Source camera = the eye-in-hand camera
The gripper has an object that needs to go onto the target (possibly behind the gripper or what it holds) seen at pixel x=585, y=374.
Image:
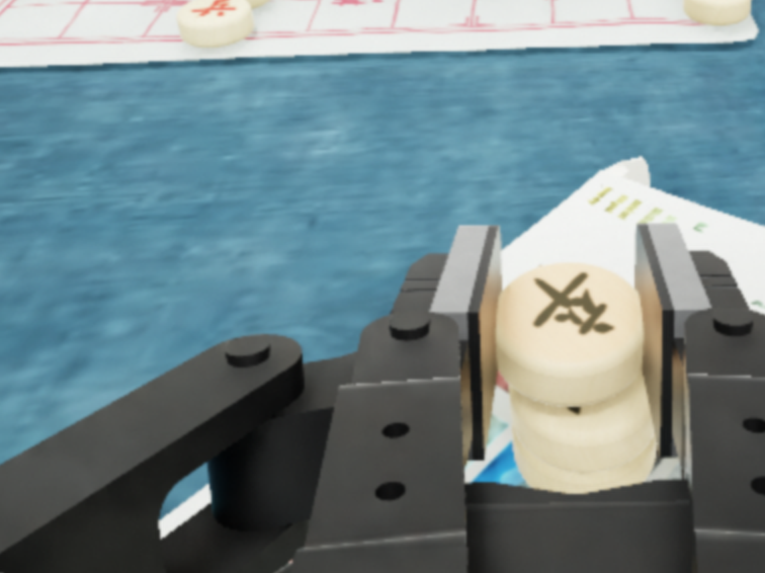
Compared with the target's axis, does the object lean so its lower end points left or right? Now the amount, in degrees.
0°
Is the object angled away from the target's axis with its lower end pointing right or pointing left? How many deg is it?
0°
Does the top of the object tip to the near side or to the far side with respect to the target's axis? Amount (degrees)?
1° to the far side
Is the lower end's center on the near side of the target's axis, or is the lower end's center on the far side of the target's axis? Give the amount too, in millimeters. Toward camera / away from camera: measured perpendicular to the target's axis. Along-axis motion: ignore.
2.9 mm to the far side
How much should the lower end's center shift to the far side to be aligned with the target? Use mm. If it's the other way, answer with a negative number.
-2.9
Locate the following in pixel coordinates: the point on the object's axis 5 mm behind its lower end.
[569, 330]
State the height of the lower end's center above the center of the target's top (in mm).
2.2
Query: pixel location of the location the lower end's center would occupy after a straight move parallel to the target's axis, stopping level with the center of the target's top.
[569, 361]
